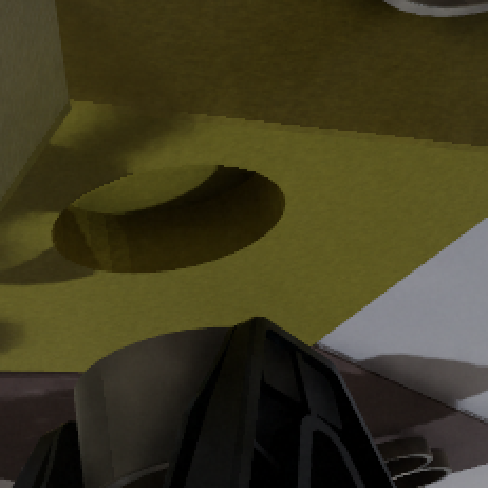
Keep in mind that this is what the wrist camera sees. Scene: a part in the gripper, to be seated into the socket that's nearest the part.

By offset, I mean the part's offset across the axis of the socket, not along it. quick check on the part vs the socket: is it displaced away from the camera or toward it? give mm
away from the camera, 2.8 mm
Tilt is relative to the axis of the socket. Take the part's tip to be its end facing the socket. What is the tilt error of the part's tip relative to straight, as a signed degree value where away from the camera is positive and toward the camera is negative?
+5°
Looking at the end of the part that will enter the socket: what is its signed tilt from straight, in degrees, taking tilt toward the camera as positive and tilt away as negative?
-5°
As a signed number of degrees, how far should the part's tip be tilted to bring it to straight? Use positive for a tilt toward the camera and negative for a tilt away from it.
+5°
